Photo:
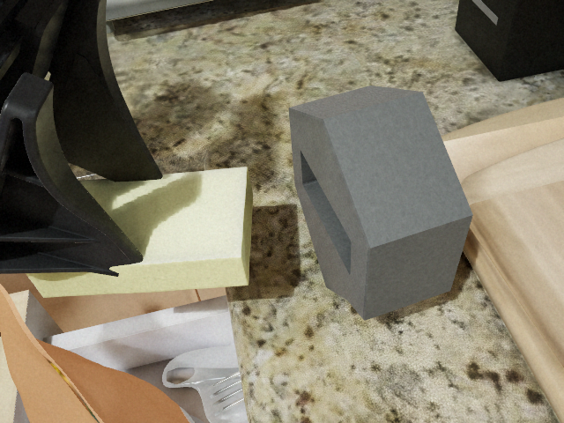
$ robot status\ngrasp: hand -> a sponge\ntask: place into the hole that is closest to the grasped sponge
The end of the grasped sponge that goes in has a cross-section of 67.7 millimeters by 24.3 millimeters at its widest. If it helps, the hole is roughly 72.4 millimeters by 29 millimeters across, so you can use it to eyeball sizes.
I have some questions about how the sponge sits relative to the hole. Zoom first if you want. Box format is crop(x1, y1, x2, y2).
crop(90, 60, 430, 400)
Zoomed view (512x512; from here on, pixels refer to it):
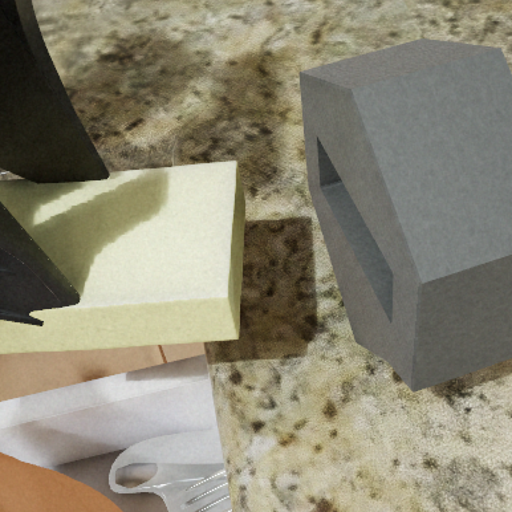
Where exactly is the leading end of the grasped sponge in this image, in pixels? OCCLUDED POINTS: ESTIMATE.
(238, 245)
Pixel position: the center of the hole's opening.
(352, 226)
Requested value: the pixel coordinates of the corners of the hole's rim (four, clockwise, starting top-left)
(316, 135), (393, 274), (391, 325), (320, 188)
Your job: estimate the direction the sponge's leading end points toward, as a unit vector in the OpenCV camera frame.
[0.99, -0.07, -0.08]
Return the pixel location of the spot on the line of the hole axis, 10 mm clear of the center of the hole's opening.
(327, 234)
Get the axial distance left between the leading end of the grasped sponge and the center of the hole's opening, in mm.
41.4 mm
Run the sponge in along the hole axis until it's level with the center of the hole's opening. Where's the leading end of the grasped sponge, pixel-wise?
(344, 213)
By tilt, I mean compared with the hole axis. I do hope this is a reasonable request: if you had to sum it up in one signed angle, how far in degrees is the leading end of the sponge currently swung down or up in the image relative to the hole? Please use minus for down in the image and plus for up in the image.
-12.9°
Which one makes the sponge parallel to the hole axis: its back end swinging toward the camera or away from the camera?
Toward
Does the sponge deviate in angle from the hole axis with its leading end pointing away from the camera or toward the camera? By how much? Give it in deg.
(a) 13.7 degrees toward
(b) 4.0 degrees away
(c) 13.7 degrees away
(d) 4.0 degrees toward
a
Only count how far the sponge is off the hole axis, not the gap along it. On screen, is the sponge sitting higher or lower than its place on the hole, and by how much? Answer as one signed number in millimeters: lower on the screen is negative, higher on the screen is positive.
+5.5 mm
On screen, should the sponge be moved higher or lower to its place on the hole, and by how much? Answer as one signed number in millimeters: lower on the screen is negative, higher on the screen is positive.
-5.5 mm
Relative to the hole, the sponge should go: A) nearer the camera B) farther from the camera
A
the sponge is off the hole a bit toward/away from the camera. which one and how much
away, 6.8 mm
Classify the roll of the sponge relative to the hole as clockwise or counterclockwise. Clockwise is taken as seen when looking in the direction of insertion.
Counterclockwise
